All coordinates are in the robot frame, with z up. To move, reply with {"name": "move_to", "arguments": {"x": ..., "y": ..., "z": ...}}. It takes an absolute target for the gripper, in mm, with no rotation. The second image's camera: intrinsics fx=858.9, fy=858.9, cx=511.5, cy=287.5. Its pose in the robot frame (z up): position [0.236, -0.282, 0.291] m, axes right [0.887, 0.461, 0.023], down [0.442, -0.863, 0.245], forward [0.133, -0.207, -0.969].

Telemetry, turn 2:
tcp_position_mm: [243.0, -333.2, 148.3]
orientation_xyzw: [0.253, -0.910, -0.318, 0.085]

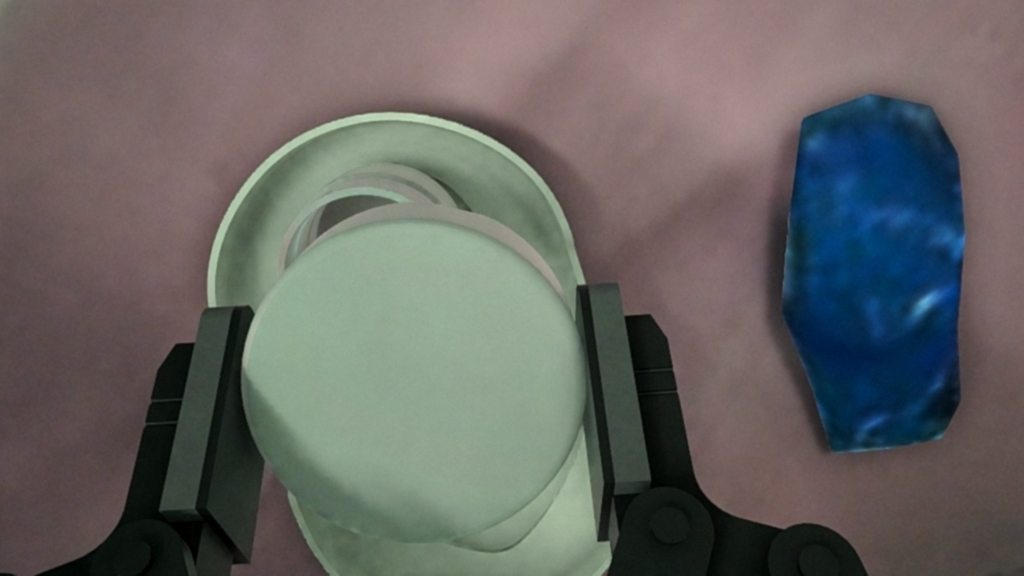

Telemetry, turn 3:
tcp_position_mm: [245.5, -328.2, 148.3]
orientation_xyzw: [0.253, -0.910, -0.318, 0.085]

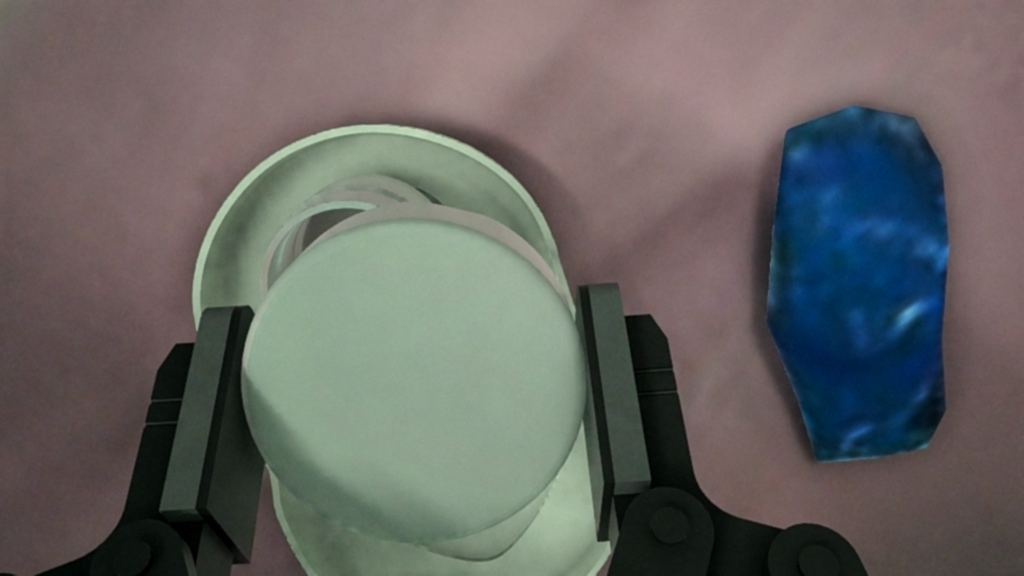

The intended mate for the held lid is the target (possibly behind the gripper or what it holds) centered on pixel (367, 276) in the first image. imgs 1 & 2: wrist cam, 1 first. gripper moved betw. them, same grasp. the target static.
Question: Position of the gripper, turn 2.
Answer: [243.0, -333.2, 148.3]

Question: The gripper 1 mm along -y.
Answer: {"name": "move_to", "arguments": {"x": 245.5, "y": -329.2, "z": 148.3}}
